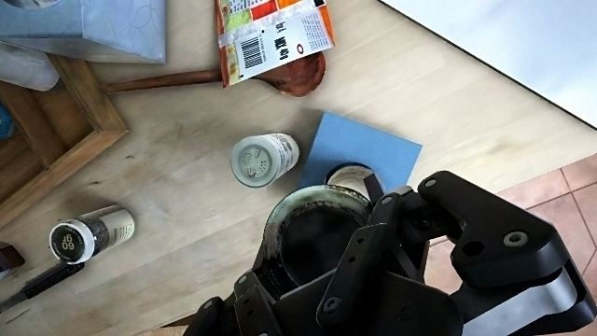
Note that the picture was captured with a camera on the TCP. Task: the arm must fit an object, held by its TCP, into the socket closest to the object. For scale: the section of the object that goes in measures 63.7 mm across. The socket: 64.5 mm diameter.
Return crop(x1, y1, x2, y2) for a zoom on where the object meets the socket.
crop(260, 86, 510, 336)
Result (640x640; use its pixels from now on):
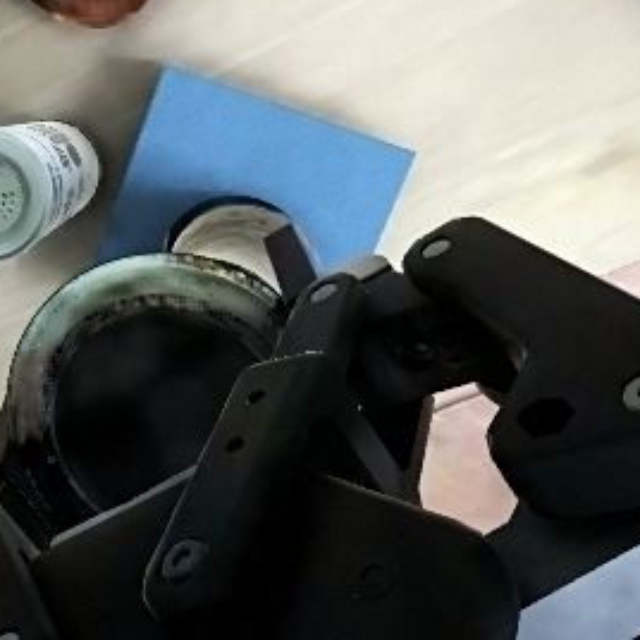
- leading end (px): [243, 277]
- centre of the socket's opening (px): [234, 268]
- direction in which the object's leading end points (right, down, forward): [0.24, -0.06, 0.97]

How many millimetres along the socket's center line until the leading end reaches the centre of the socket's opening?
Hard to tell when looking along the axis: roughly 0 to 21 mm. A look from the side would help.
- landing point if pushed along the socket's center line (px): [242, 272]

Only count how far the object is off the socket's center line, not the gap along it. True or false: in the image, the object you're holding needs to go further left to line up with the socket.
True

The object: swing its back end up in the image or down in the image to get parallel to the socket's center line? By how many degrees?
down, 4°

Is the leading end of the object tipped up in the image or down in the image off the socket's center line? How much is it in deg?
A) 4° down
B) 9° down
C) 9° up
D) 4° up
A

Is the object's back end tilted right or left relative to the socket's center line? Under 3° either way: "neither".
left
